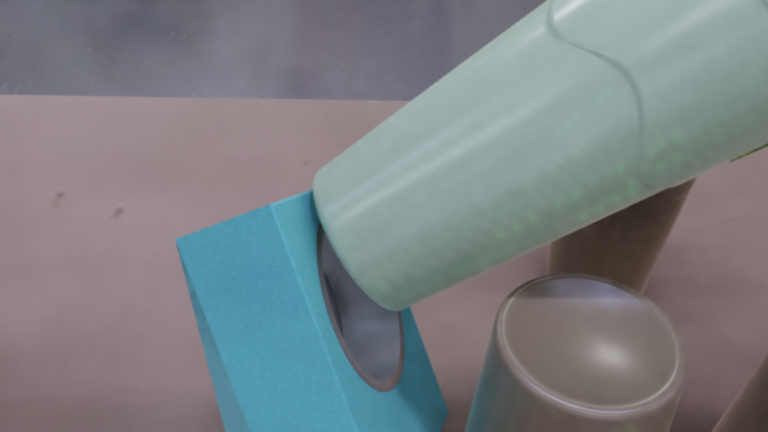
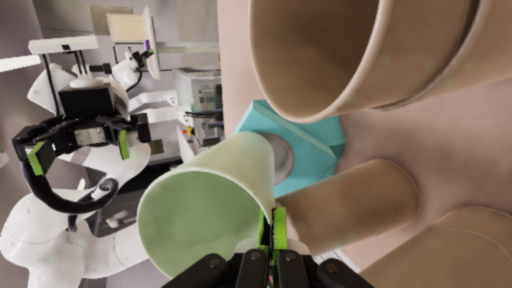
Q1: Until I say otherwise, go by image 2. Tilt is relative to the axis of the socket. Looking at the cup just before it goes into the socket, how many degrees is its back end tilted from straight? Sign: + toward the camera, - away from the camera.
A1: +8°
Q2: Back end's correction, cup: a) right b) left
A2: a
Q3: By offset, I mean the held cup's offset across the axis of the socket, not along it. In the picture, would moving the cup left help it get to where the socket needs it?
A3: No
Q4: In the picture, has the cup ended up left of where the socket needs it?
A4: Yes
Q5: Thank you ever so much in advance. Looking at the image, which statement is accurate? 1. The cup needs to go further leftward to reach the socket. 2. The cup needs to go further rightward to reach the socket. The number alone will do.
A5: 2
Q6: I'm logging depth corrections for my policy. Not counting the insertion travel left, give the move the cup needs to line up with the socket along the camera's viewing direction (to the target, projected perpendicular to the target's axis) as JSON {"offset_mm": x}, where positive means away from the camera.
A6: {"offset_mm": 10}
